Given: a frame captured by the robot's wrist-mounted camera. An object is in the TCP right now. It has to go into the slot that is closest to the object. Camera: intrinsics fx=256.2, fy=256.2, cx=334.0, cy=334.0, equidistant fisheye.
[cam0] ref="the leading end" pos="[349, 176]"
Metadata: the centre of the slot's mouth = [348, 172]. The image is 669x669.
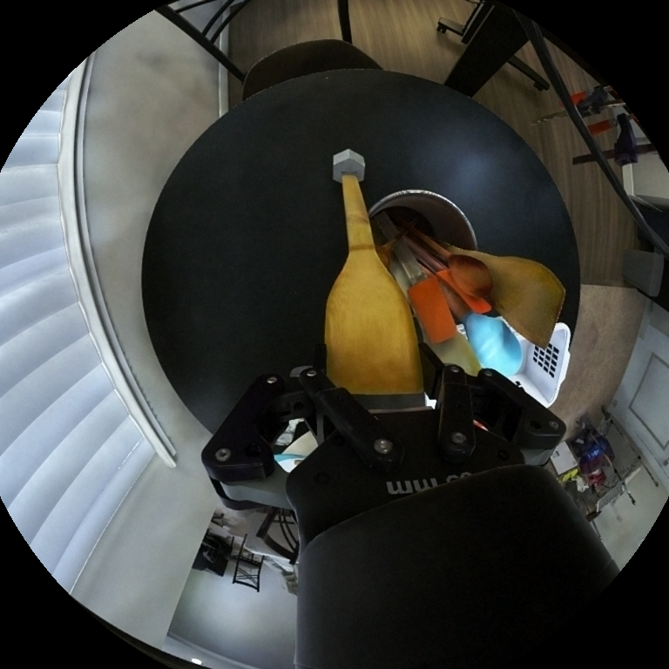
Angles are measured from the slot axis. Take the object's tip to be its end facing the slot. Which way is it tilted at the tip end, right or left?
left
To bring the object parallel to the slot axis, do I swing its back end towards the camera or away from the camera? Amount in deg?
7.8° away
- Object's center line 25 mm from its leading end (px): [350, 183]
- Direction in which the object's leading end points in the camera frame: [-0.02, -0.85, 0.53]
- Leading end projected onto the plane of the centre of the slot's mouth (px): [348, 172]
